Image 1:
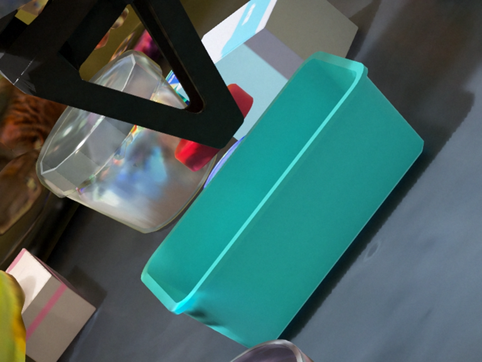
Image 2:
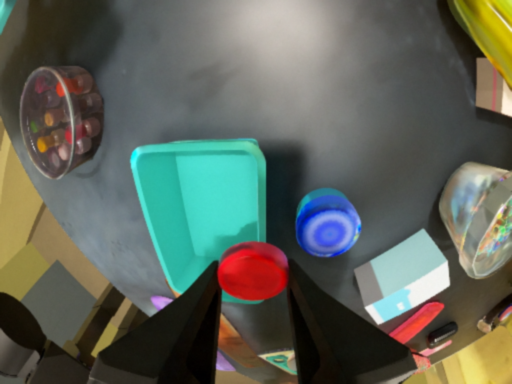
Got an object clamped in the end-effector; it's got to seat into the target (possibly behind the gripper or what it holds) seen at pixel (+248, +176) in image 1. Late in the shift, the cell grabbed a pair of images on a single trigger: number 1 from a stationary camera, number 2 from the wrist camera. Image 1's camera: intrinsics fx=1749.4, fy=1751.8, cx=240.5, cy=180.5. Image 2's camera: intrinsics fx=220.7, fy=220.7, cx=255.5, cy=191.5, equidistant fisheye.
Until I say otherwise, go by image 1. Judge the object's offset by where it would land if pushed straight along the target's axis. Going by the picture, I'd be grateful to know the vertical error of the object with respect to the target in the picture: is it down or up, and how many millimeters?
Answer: Up, 6.0 mm

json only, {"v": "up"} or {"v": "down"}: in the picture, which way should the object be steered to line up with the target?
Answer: {"v": "down"}

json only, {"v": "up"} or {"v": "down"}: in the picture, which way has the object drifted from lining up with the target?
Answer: {"v": "up"}

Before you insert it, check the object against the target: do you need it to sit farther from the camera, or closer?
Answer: Closer

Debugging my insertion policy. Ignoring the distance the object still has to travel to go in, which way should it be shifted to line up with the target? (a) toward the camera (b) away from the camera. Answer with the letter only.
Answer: a

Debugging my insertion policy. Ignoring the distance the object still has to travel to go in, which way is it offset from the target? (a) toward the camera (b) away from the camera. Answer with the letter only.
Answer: b

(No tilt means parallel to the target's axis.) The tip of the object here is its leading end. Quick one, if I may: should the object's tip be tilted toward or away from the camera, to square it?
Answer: Away

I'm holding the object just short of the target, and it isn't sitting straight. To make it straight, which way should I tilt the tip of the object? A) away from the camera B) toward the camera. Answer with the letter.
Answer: A
